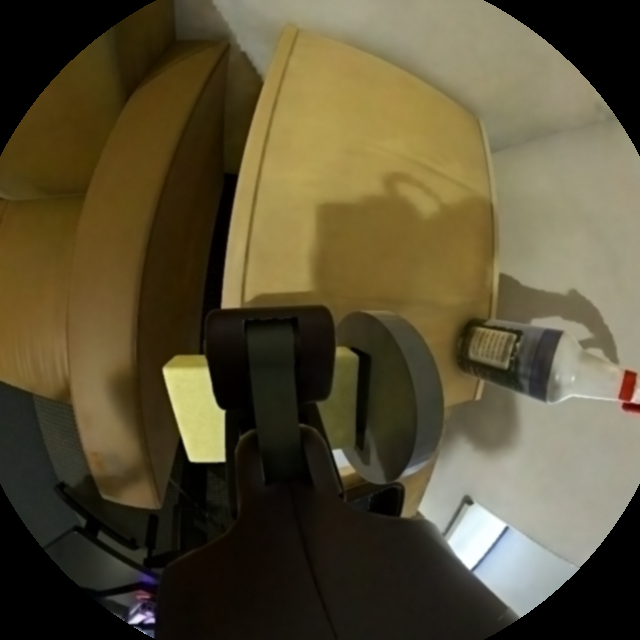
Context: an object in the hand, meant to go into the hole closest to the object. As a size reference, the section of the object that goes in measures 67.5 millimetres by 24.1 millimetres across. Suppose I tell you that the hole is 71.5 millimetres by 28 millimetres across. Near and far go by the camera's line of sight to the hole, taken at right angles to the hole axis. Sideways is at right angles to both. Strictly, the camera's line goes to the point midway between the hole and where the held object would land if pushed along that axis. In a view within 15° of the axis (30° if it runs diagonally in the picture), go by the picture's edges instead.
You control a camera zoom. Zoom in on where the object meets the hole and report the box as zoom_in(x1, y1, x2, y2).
zoom_in(170, 290, 450, 570)
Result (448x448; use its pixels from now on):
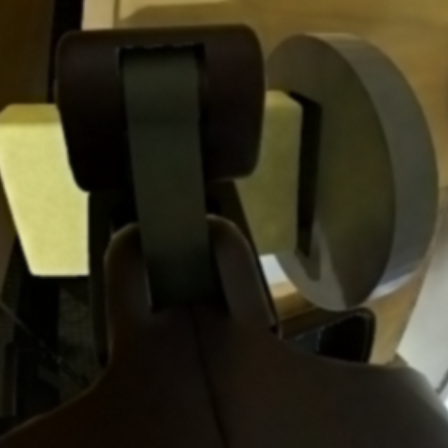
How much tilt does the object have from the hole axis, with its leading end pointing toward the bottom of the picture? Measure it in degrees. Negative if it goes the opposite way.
1
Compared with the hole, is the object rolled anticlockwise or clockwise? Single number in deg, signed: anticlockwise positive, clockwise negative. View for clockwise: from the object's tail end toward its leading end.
-1
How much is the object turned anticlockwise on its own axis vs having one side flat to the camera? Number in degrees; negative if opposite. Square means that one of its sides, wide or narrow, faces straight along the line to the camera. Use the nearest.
-29
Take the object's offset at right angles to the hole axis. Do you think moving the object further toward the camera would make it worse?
Yes
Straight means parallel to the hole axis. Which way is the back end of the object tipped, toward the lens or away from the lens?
Away from the lens
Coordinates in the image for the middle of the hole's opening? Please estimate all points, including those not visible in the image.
[299, 176]
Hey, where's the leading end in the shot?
[291, 172]
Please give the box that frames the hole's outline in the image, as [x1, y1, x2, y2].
[281, 89, 322, 260]
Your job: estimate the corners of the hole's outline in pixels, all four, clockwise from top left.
[288, 89], [322, 104], [309, 260], [281, 229]
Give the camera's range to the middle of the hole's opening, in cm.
17.3 cm
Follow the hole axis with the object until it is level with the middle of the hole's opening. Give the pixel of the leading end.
[301, 171]
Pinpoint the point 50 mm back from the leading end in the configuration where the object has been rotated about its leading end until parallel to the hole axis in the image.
[172, 190]
